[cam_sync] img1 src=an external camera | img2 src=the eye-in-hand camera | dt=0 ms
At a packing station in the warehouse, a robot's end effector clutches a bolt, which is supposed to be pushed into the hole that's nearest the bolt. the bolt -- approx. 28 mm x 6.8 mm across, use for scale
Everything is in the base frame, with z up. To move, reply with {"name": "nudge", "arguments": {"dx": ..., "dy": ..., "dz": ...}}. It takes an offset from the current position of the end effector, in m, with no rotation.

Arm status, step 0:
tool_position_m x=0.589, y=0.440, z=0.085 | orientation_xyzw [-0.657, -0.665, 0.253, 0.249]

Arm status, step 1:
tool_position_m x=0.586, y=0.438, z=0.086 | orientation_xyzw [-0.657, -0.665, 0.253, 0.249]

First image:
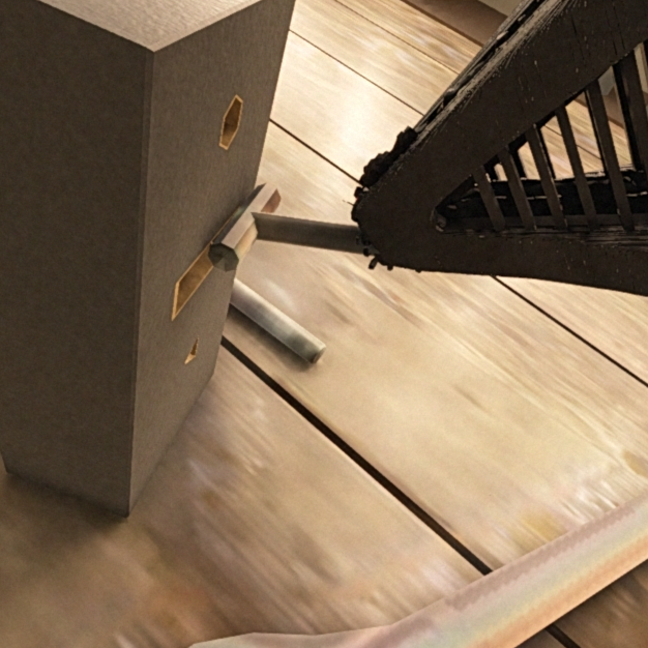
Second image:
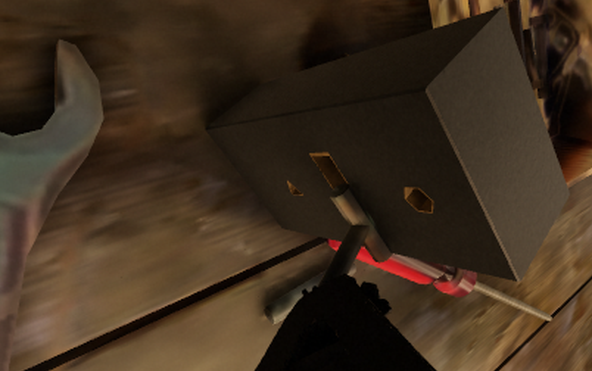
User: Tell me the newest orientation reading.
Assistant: [-0.657, -0.665, 0.253, 0.249]
